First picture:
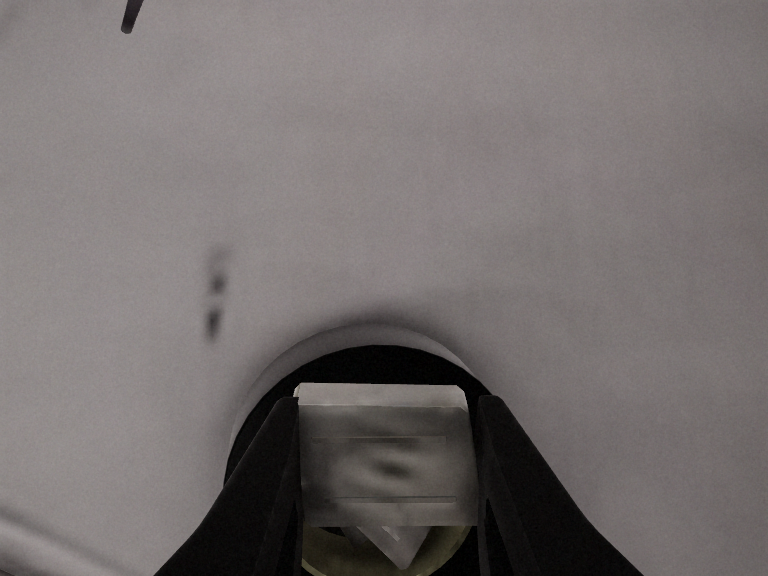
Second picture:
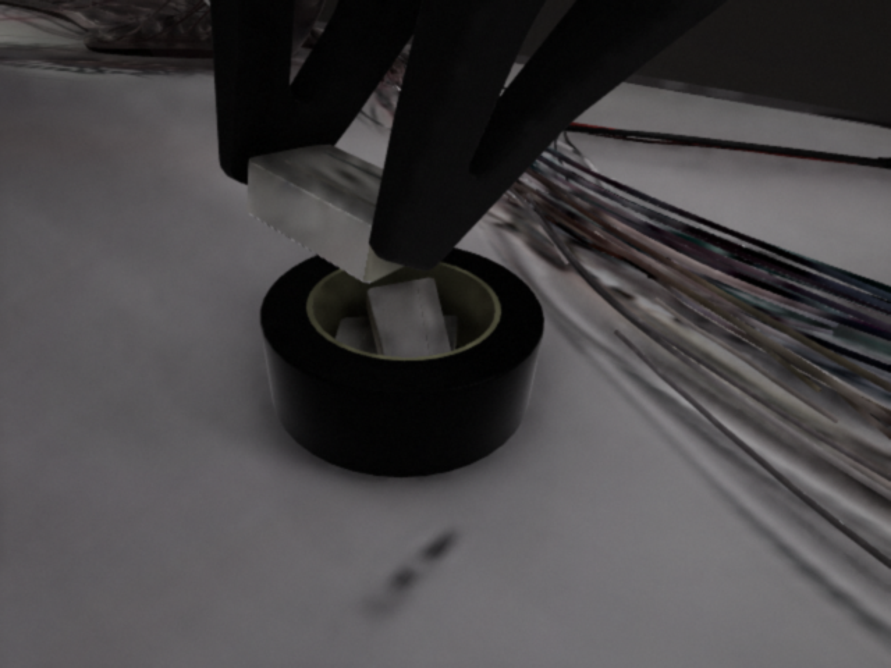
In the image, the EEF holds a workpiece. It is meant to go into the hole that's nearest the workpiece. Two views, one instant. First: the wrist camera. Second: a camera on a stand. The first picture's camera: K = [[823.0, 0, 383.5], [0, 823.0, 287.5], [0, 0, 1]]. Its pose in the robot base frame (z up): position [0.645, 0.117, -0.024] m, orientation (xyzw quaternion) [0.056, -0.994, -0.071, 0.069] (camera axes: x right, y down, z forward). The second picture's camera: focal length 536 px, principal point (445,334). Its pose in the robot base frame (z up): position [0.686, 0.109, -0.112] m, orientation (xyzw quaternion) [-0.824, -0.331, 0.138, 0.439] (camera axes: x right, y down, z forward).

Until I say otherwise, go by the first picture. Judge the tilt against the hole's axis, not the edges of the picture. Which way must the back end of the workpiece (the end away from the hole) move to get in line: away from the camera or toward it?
Toward it
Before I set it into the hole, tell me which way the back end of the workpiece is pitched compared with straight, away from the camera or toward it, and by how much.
Away from the camera by 6°
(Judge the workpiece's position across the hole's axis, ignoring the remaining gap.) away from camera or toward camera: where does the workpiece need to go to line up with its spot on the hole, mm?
away from camera, 17.4 mm
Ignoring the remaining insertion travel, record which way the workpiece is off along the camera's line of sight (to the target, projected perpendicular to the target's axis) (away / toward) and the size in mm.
Toward, 17.4 mm
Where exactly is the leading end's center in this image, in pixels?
(389,440)
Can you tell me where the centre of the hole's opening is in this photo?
(377,494)
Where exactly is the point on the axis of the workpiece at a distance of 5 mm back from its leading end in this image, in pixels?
(389,455)
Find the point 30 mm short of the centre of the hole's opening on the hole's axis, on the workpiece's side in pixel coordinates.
(401,571)
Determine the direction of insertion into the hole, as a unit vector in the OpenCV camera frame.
[-0.13, -0.15, 0.98]
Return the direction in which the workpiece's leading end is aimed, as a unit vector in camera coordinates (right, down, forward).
[-0.01, -0.29, 0.96]
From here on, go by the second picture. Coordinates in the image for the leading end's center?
(340,230)
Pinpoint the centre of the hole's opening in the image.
(405,301)
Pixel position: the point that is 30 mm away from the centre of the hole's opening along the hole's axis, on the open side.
(408,154)
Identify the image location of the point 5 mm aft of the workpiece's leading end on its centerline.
(345,200)
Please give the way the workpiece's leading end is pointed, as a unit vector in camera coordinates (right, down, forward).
[-0.24, 0.82, 0.52]
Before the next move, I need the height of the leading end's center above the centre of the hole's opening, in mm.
22.0 mm
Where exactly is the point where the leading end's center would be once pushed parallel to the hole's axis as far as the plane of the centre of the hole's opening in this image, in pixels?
(346,342)
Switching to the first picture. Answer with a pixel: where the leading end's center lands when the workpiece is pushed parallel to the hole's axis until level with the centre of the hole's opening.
(373,401)
